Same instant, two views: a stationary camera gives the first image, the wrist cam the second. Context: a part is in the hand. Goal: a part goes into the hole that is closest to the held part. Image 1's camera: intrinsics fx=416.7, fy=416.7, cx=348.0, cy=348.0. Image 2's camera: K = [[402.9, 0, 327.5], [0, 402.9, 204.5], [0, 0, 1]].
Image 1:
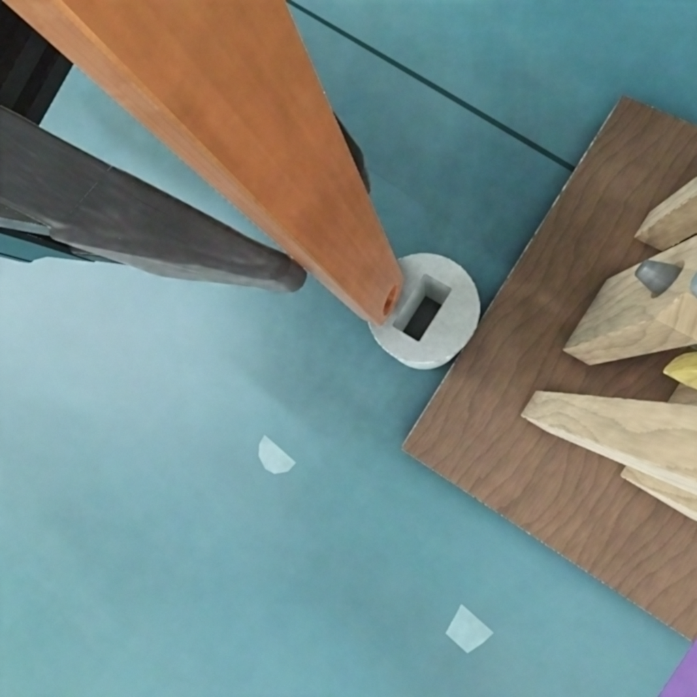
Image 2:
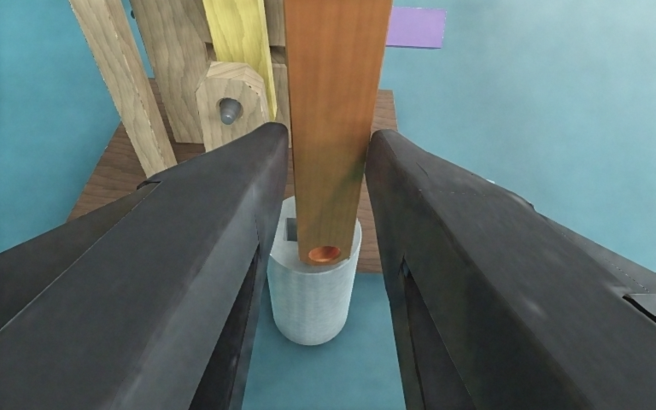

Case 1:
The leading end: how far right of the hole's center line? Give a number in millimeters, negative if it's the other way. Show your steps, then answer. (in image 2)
Leading end at (323, 256), hole at (312, 230)
Gap along the axis ≈ 0.5 mm
Pushed straight in, it lands at (323, 257)
Its miss has a component of 12.6 px right
Scale that way ≈ 3.45 px/mm
Offset = 12.6 / 3.45 = 3.7 mm
=> 3.7

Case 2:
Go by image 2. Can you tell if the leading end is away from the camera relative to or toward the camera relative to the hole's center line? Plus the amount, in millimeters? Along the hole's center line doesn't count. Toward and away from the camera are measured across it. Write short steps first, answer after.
Leading end at (323, 256), hole at (312, 230)
Gap along the axis ≈ 0.5 mm
Pushed straight in, it lands at (323, 257)
Its miss has a component of 26.4 px toward the camera
Scale that way ≈ 2.87 px/mm
Offset = 26.4 / 2.87 = 9.2 mm
=> toward, 9.2 mm

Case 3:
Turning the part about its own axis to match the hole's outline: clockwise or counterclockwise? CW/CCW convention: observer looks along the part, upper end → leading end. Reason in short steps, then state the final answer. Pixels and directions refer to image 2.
Across its leading end, its midline runs from (307, 257) to (339, 255)
Matched to the hole, that would run from (308, 255) to (339, 257)
So it's rolled about 7° counterclockwise
=> clockwise

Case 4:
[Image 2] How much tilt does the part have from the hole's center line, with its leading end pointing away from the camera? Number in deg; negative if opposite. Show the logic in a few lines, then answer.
If it were straight, the part would be seen about 32° from end-on
It's seen about 27° from end-on
Its upper end leans 32 - 27 = 5° toward the camera, so its leading end points away from the camera
=> 5

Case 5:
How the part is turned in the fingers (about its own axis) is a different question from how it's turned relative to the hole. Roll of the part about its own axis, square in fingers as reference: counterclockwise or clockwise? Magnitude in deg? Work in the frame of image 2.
counterclockwise, 7°
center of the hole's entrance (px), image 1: (421, 307)
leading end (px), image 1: (384, 301)
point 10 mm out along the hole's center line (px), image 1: (421, 300)
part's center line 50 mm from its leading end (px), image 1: (330, 225)
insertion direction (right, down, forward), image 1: [0.19, 0.08, 0.98]
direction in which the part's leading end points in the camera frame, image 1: [0.25, 0.13, 0.96]
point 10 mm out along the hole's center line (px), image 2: (312, 209)
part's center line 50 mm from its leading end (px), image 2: (329, 127)
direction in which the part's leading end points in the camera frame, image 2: [-0.03, 0.57, 0.82]
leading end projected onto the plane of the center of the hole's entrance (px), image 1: (385, 302)
